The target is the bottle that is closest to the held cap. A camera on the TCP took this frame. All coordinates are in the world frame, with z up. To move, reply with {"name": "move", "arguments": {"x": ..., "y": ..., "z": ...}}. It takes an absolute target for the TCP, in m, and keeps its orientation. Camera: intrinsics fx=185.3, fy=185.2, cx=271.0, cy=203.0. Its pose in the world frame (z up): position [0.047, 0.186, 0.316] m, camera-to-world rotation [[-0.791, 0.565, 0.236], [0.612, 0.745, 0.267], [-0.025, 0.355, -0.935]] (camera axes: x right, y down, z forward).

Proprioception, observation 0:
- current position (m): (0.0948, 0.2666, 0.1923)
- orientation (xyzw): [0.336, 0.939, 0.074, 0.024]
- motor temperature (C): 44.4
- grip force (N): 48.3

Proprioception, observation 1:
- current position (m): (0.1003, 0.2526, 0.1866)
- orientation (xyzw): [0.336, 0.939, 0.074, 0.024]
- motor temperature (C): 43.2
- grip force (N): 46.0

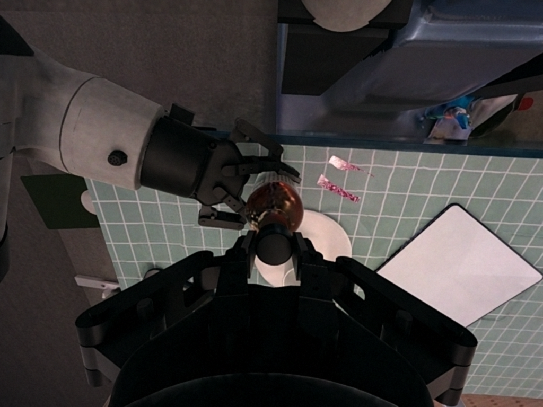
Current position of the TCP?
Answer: (0.1003, 0.2526, 0.1866)
